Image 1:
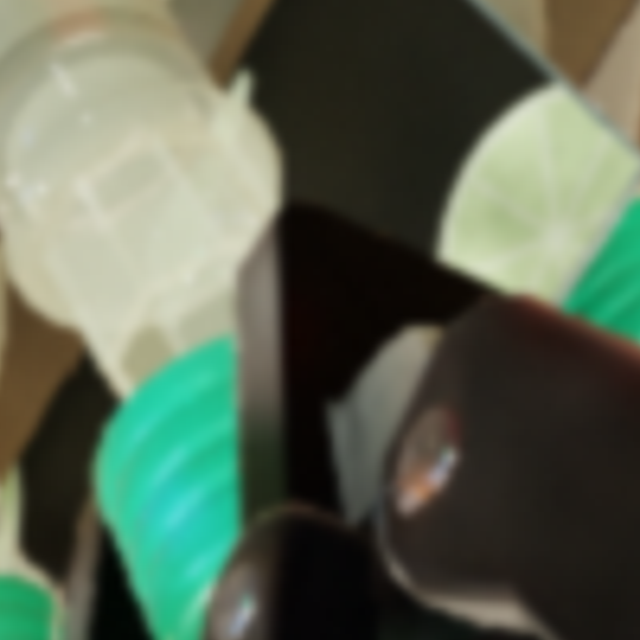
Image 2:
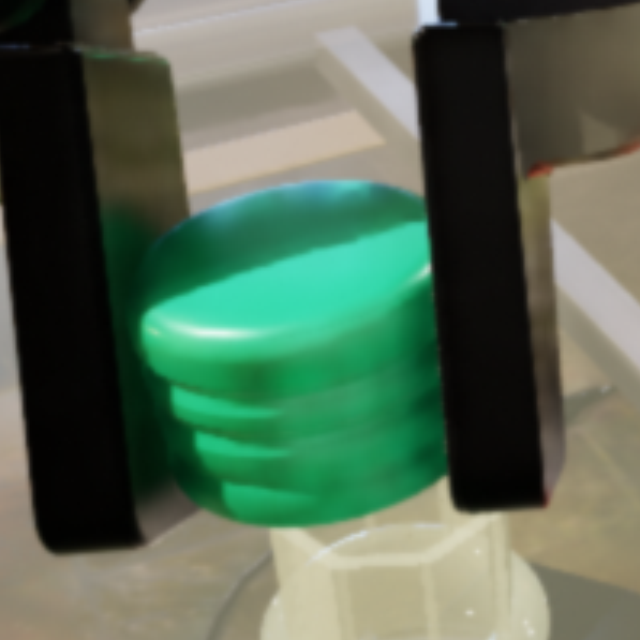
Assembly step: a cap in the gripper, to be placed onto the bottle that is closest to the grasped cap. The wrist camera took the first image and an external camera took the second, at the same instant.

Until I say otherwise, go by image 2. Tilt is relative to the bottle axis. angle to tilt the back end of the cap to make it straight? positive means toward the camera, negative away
+4°
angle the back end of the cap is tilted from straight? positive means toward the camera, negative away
-4°
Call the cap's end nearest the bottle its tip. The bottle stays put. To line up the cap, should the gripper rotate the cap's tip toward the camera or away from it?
Rotate the tip 4° away from the camera.
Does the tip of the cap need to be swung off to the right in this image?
No.
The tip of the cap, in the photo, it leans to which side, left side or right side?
right
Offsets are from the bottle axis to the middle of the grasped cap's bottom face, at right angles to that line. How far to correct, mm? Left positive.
-3.8 mm
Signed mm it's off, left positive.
3.8 mm
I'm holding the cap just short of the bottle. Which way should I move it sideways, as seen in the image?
Right.
